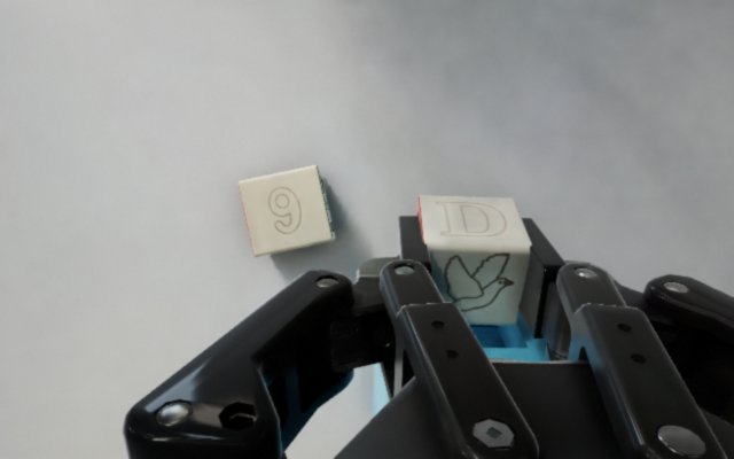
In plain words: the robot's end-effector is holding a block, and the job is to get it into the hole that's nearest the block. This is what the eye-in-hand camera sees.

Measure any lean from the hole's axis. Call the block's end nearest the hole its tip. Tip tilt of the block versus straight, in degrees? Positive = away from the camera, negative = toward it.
+8°

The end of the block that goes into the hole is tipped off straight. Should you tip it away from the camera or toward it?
toward

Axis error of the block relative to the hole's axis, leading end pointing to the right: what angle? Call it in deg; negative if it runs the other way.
-1

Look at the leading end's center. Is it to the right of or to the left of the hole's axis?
Left

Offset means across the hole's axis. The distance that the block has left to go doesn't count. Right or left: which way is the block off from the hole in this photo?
It's off to the left.

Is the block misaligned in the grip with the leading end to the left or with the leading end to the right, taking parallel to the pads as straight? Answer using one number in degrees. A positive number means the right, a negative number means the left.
-1

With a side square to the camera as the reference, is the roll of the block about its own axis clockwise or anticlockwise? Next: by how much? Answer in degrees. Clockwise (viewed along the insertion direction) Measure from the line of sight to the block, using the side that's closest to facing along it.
Anticlockwise, 12°
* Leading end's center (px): (460, 295)
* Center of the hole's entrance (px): (467, 319)
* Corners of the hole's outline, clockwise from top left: (414, 294), (502, 295), (528, 348), (425, 346)
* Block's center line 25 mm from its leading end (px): (469, 232)
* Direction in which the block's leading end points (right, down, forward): [-0.02, 0.84, 0.54]
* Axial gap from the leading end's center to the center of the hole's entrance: 8.5 mm
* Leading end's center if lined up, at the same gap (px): (470, 297)
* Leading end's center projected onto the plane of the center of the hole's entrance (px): (457, 317)
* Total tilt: 9°
